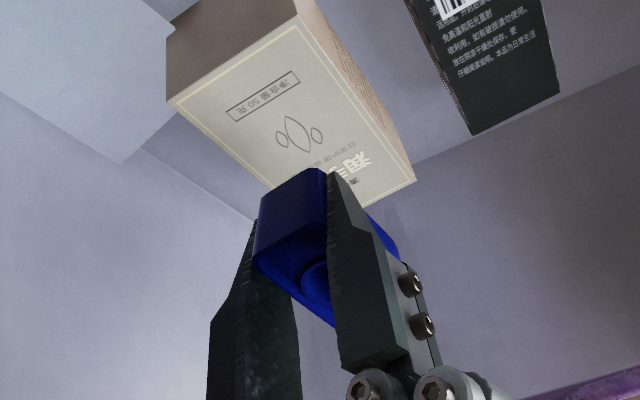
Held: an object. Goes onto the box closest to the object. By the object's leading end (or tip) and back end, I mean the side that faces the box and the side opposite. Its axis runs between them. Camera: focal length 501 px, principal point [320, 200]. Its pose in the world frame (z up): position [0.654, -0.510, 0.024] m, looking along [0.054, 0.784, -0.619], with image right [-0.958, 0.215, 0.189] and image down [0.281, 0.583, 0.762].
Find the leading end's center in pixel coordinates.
[331, 223]
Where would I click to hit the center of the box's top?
[310, 147]
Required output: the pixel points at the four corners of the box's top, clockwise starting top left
[166, 102], [300, 14], [417, 181], [316, 231]
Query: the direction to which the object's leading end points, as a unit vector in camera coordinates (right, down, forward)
[-0.04, -0.67, 0.74]
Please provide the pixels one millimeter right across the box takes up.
2.7
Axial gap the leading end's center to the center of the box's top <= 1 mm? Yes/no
No
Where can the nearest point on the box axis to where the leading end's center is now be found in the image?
[331, 231]
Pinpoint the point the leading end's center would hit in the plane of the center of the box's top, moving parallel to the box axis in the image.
[310, 139]
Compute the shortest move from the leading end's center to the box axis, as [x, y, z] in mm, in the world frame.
[0.9, 4.3, 0.0]
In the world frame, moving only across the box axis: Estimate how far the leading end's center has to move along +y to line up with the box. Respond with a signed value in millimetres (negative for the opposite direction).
4.3
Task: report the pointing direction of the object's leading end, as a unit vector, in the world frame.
[-0.11, 0.19, -0.98]
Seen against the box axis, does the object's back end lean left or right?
Left
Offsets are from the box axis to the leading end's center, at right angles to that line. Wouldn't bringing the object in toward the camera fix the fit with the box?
No
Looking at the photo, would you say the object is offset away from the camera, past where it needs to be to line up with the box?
No
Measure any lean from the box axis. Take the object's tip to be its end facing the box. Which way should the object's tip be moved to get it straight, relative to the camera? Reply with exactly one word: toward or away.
toward
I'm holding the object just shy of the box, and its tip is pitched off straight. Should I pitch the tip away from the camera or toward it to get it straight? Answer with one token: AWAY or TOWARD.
TOWARD
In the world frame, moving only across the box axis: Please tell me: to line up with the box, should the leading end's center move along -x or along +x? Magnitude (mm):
0.9 mm +x
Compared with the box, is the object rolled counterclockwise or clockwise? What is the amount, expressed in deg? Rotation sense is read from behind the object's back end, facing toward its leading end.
6° counterclockwise
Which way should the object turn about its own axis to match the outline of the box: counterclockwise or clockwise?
Clockwise
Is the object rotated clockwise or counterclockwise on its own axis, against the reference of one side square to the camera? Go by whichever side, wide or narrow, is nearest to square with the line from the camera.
Counterclockwise
